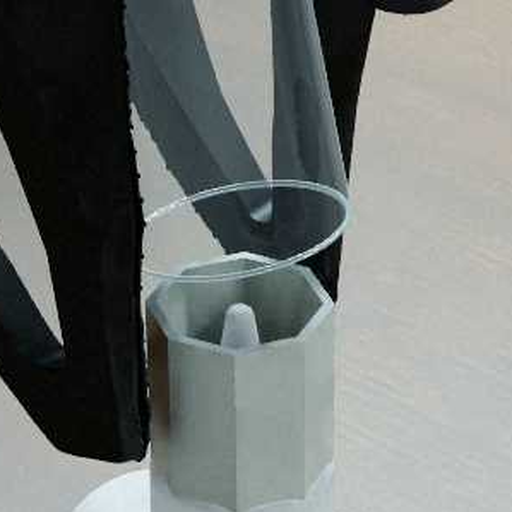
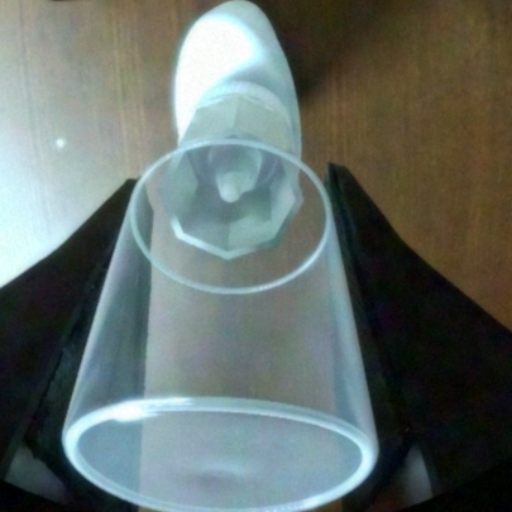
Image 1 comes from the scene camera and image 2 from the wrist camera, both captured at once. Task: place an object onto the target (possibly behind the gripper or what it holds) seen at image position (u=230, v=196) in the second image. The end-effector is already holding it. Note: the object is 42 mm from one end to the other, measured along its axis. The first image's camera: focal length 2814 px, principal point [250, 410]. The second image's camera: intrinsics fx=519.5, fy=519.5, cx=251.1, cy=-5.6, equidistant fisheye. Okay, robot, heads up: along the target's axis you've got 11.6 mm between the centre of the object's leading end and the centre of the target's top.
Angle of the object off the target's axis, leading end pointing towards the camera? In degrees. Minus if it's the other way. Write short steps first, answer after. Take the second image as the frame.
If it were straight, the object would be seen about 26° from end-on
It's seen about 39° from end-on
Its tail end leans 39 - 26 = 13° further from the camera, so its leading end points nearer to the camera
Final answer: 13

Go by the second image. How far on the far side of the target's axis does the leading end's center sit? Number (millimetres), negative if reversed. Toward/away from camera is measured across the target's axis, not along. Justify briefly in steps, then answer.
The second image: leading end at [230, 223], target at [230, 196]
The first image: leading end at [237, 232], target at [239, 302]
Let g be the gap along the axis, d the offset away from the second image's camera, and s the offset to the right in the second image
s ≈ 0.6 mm
In the second image it looks 4.2 mm out along the axis: 0.4 g + 0.92 d - 0.01 s = 4.2
In the first image it looks 9.4 mm out along the axis: 0.84 g + 0.43 d - 0.34 s = 9.4
Solving: g = 11.7 mm, d = -0.5 mm
Final answer: -0.5
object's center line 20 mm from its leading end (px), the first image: [210, 92]
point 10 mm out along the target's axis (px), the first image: [239, 239]
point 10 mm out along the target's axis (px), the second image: [227, 220]
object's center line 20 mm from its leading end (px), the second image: [225, 320]
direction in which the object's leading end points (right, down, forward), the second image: [-0.01, -0.24, 0.97]
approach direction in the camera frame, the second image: [0.01, -0.02, 1.00]
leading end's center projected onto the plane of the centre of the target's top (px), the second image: [233, 194]
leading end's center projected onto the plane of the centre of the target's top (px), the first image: [238, 305]

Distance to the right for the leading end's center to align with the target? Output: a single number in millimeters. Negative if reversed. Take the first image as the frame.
0.2

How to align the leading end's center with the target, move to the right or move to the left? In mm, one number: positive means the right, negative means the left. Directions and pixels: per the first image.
0.2
